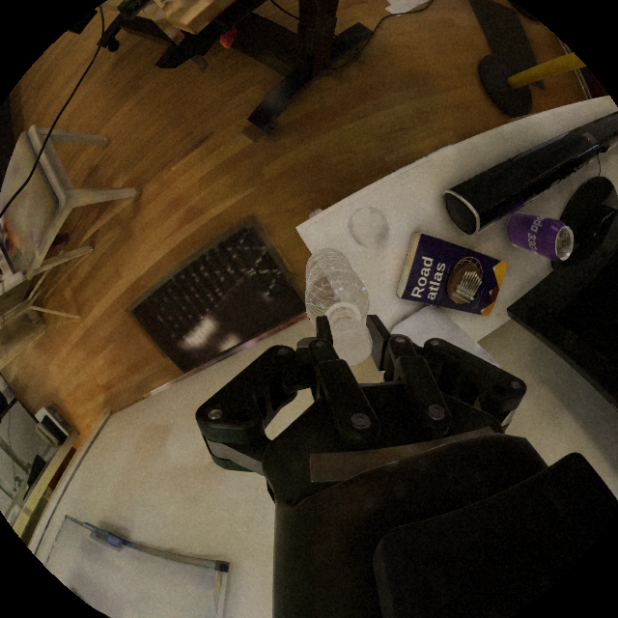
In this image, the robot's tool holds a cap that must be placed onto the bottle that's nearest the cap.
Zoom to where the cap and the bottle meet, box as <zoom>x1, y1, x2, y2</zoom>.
<zoom>300, 270, 430, 400</zoom>
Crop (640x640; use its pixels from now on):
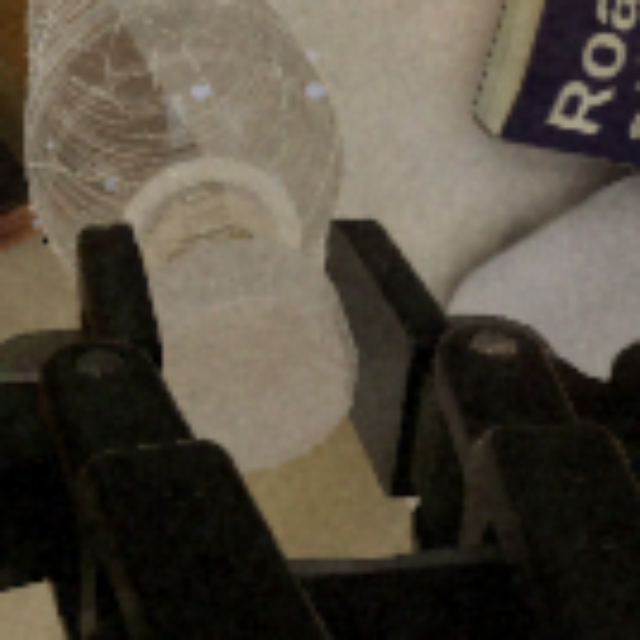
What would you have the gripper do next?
Swing the cap's tail end 6 deg toward the camera, pivoting on its leading end. Shift the cap 12 mm away from the camera. Then push it straight on.
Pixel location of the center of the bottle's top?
[219, 281]
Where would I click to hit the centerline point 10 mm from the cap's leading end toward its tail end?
[245, 375]
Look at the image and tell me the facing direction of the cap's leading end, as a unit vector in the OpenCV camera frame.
[-0.02, -0.50, 0.87]
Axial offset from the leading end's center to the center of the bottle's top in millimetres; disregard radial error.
34 mm
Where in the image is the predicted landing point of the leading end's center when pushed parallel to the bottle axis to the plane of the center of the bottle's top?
[203, 219]
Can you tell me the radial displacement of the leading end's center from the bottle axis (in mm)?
12
